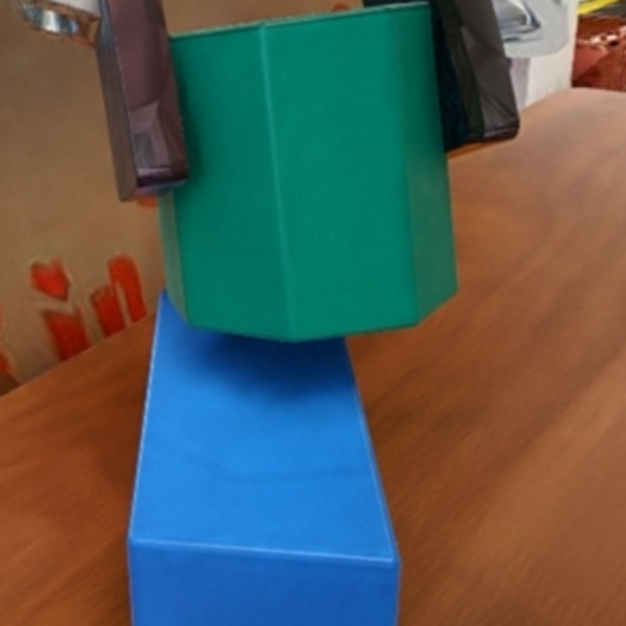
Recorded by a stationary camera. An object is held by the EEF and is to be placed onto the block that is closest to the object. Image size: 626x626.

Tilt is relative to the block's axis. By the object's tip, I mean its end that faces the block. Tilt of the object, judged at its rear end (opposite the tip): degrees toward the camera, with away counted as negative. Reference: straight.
-12.6°

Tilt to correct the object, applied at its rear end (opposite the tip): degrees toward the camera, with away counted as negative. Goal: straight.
12.6°

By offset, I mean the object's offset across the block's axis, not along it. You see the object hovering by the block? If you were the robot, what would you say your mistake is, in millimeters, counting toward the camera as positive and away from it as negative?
-11.3 mm

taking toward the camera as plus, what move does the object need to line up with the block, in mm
+11.3 mm

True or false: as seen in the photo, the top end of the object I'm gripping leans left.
True

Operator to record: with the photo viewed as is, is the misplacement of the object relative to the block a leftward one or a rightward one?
Rightward
